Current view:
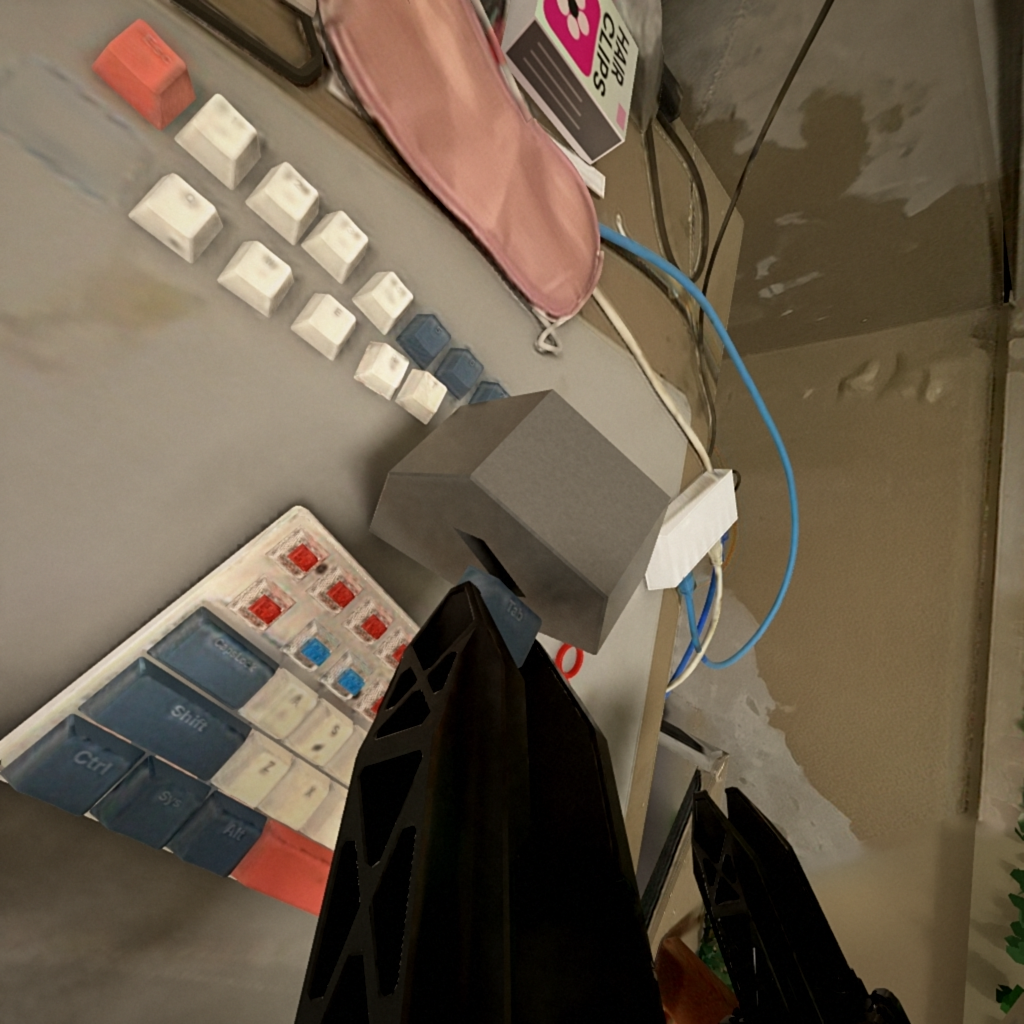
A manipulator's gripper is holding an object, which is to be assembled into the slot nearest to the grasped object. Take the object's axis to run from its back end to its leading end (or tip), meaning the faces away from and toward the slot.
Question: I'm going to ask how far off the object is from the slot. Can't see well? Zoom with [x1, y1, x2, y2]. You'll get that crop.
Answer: [440, 480, 640, 680]
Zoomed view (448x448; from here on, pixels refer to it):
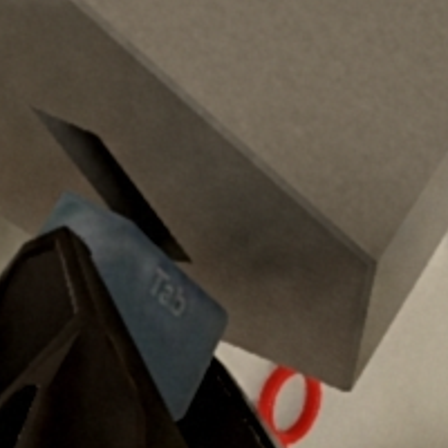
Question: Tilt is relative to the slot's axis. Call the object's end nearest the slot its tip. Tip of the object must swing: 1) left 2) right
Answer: 2
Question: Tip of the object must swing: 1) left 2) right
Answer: 2
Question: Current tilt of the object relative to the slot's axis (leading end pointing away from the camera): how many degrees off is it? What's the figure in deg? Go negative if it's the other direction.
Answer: -2
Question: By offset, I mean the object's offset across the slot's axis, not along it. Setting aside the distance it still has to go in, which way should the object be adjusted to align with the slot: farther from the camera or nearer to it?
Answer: Farther
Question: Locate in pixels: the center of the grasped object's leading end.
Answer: (160,256)
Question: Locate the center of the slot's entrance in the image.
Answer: (119,194)
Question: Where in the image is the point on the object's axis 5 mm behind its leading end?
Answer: (139,293)
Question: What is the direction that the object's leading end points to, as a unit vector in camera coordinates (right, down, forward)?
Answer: [0.48, -0.78, 0.40]
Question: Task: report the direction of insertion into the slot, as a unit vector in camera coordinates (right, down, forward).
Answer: [0.58, -0.69, 0.43]
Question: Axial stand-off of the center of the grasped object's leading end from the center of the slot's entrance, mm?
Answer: 4 mm
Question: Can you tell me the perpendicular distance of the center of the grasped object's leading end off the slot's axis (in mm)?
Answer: 10 mm
